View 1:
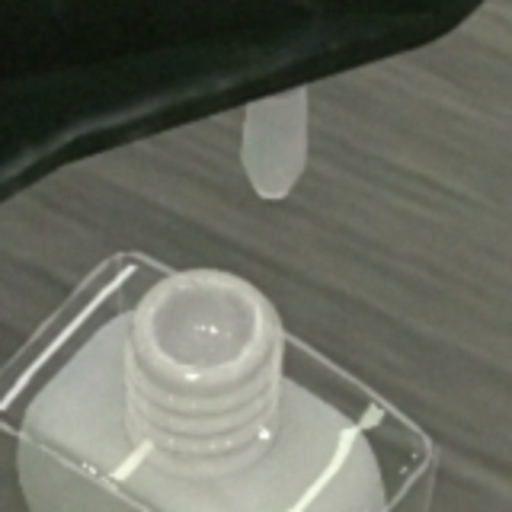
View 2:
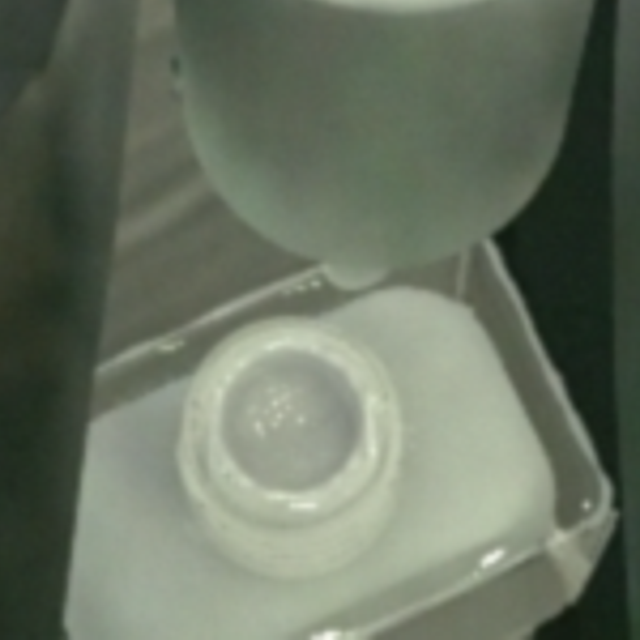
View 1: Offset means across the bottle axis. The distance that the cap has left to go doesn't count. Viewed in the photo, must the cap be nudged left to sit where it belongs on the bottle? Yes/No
Yes

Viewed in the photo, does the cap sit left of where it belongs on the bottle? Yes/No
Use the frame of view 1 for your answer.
No

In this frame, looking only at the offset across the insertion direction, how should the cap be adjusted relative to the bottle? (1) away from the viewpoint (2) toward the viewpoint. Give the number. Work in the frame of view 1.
1

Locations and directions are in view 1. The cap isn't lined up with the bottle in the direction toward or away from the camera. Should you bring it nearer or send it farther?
Farther
